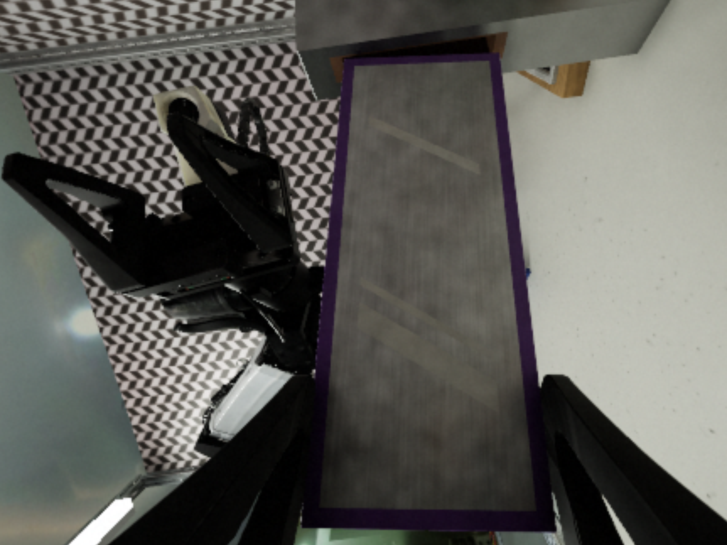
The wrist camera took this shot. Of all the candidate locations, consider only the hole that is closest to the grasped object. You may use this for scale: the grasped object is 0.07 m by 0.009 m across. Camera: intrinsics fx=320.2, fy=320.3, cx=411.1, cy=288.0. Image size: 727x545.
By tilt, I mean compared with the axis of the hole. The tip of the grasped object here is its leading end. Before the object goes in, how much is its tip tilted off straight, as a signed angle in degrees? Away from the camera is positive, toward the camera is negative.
+2°
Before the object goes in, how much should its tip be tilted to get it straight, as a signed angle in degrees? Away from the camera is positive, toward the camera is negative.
-2°
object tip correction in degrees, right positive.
-7
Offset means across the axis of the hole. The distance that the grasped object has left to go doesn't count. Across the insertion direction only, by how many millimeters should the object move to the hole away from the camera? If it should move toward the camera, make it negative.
+2 mm
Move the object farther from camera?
Yes
